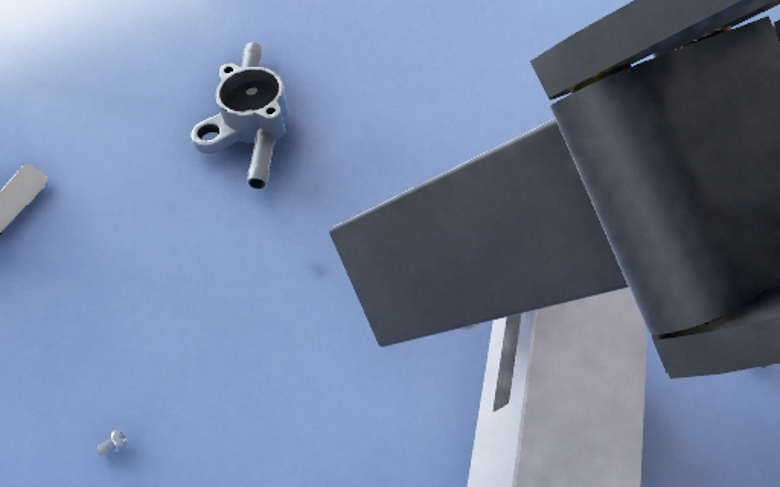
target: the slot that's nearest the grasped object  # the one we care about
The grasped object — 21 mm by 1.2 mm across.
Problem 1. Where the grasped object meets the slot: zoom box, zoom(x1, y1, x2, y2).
zoom(430, 217, 700, 487)
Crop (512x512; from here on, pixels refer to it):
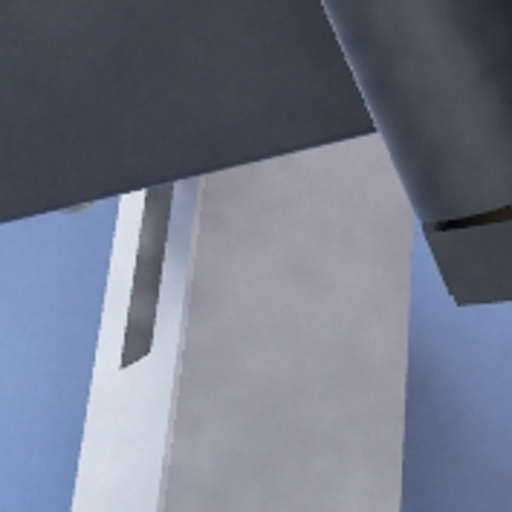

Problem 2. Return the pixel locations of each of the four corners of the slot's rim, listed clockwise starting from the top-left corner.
[151, 151], [182, 127], [151, 352], [118, 372]

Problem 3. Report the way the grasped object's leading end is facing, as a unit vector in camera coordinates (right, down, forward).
[0.74, 0.67, 0.09]

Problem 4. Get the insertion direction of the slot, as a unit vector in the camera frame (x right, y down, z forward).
[0.89, 0.39, 0.25]

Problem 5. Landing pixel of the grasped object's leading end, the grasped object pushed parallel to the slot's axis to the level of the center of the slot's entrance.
[163, 232]

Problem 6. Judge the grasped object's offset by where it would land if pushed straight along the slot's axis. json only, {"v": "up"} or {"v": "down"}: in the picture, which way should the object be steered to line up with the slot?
{"v": "down"}

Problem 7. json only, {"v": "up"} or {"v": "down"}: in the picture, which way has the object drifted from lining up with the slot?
{"v": "up"}

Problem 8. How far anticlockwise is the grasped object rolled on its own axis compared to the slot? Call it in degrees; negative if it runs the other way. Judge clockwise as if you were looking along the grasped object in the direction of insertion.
1

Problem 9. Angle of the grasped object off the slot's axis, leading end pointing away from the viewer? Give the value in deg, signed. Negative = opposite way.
-8

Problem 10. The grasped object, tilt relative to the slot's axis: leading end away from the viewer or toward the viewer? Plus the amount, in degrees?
Toward, 8°

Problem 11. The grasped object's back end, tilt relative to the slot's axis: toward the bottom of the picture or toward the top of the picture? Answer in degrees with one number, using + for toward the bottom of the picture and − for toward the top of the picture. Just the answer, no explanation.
-19

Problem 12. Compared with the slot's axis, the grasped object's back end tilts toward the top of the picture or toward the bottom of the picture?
Up

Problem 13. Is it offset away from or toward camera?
Toward

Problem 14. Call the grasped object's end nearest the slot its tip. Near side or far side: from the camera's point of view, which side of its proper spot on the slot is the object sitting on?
Near side
